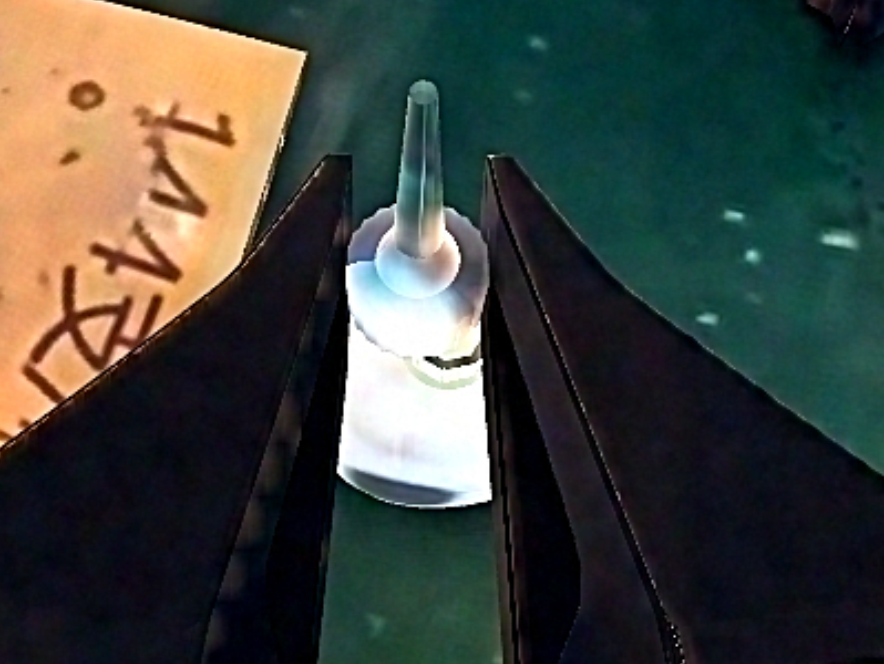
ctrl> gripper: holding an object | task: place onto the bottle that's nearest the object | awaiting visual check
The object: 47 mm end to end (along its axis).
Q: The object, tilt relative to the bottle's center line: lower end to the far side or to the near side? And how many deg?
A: 2° to the near side
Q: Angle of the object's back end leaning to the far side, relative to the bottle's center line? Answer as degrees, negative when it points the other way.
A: 2
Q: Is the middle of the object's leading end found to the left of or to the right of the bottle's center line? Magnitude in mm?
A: 5 mm left
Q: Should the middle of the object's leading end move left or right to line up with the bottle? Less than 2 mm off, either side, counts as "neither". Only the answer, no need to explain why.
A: right
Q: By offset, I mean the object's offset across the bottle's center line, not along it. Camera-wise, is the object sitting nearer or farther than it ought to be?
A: nearer
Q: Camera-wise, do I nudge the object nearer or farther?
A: farther
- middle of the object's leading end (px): (416, 294)
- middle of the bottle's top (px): (450, 329)
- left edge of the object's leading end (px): (346, 289)
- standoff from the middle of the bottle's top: 26 mm
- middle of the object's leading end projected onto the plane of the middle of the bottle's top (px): (415, 350)
